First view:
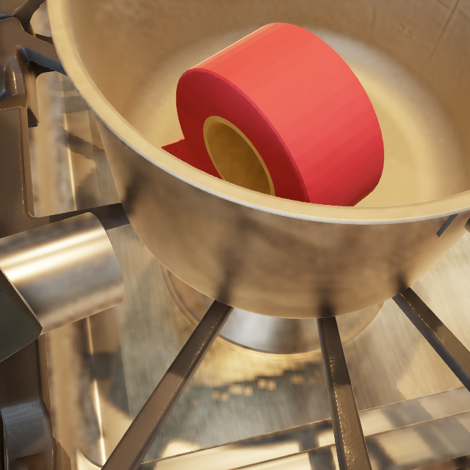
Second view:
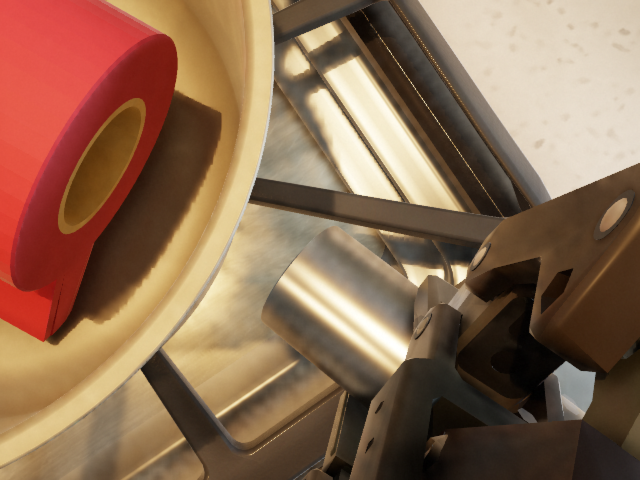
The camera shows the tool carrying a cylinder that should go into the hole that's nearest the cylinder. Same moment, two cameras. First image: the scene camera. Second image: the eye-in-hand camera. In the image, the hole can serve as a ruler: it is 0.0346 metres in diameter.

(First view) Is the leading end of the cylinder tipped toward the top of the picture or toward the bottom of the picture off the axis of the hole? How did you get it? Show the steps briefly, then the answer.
Leading end at [103, 258]
20 mm back along its center line: [42, 279]
If it were straight, that would be at [49, 295]
The difference has a component of 17.0 px toward the top of the picture
At about 3.28 px/mm, that's 17.0 / 3.28 = 5.2 mm
Its tail end leans asin(5.2 / 20) = 15° that way, so its leading end points toward the bottom of the picture
Answer: down

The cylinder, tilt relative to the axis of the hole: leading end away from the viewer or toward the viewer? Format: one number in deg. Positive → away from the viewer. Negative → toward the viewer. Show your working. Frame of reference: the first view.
If it were straight, the cylinder would be seen about 83° from end-on
It's seen about 76° from end-on
Its tail end leans 83 - 76 = 7° toward the viewer, so its leading end points away from the viewer
Answer: 7

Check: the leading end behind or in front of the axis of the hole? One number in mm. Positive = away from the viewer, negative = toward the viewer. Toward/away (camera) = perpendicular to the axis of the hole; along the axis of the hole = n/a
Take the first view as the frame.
0.0

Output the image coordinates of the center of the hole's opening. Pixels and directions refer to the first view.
[237, 165]

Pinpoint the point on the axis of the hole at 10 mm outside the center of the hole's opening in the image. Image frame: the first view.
[215, 180]

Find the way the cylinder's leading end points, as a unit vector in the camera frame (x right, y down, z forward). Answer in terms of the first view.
[0.83, -0.31, 0.46]

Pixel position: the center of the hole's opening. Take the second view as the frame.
[104, 166]

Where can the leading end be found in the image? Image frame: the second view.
[300, 274]

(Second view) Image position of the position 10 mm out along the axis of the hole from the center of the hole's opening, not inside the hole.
[138, 186]

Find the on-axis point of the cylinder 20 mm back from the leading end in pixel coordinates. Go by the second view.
[361, 322]

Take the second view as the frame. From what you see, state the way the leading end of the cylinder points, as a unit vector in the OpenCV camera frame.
[-0.77, -0.59, 0.24]

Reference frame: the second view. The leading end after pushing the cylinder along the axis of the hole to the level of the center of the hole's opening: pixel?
[105, 165]

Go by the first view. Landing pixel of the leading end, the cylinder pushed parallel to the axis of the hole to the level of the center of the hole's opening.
[238, 166]
